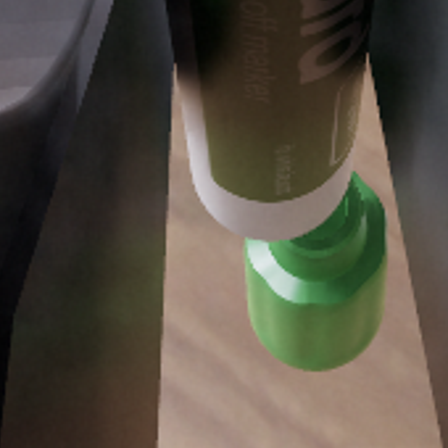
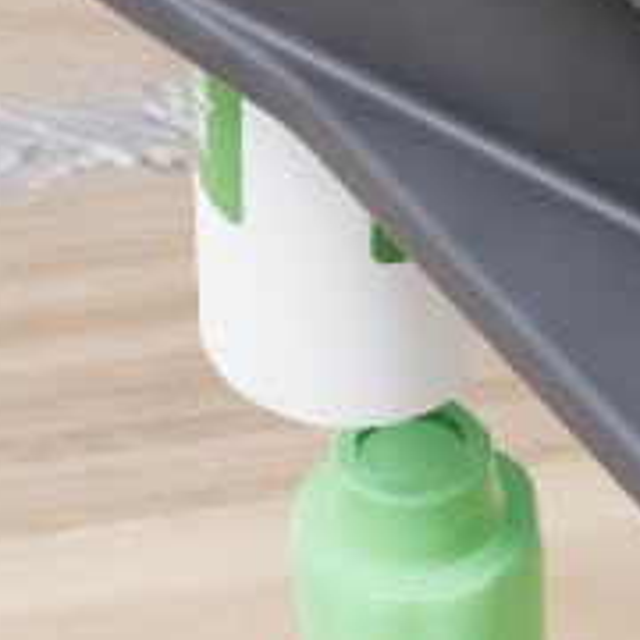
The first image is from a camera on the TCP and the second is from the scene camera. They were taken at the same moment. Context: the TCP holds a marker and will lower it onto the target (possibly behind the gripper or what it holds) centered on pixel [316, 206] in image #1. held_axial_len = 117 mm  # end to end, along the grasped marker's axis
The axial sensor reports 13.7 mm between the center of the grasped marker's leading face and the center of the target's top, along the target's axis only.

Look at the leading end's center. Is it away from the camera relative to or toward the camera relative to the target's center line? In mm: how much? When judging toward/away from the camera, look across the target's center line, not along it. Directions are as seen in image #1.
toward, 0.1 mm
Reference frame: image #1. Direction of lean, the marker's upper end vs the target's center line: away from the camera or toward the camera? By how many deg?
toward, 6 degrees
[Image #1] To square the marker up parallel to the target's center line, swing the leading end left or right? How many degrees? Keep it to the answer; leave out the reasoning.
right, 1 degree
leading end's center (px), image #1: (272, 156)
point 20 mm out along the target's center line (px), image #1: (316, 127)
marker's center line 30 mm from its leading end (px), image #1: (270, 48)
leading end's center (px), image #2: (347, 328)
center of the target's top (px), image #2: (410, 443)
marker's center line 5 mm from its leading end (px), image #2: (348, 270)
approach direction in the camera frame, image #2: [-0.10, 0.66, 0.74]
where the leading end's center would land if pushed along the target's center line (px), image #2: (363, 484)
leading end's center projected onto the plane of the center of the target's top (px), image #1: (274, 209)
